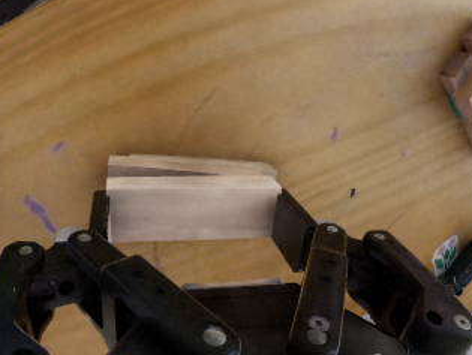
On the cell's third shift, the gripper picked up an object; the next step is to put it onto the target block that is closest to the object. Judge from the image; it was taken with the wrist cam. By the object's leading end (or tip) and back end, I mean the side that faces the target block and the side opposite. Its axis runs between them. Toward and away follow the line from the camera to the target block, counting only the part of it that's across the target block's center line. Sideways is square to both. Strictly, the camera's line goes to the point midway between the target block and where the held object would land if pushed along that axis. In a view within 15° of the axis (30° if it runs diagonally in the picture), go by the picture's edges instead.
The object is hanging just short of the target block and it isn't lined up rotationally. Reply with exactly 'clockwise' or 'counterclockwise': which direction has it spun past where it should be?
counterclockwise
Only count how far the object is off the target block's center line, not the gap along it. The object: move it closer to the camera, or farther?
Closer
